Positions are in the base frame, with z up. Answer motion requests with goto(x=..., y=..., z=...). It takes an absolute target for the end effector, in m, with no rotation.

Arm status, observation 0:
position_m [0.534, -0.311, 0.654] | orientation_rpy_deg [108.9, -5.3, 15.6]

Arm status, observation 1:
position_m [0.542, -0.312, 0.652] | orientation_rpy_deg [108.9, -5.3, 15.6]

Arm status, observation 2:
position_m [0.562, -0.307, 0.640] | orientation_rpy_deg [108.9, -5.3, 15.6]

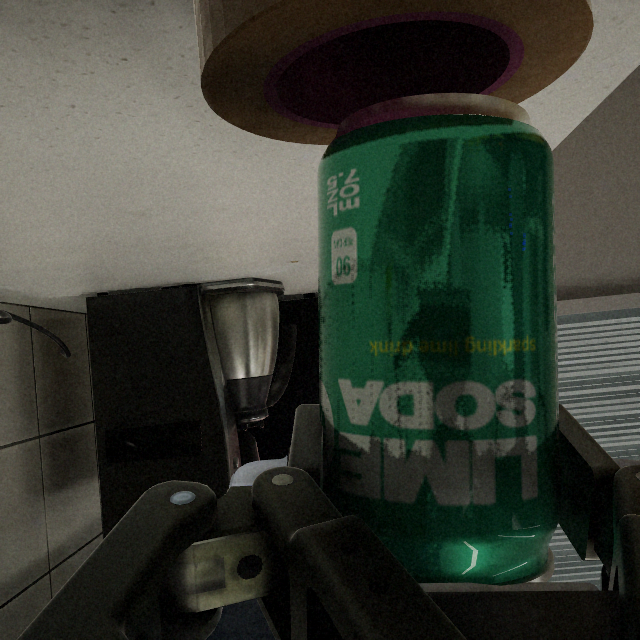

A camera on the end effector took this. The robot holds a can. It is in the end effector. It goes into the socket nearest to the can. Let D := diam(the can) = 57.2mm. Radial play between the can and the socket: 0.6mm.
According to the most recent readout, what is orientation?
[108.9, -5.3, 15.6]
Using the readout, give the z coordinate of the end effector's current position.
0.640 m
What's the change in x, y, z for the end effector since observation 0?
[0.028, 0.004, -0.014]
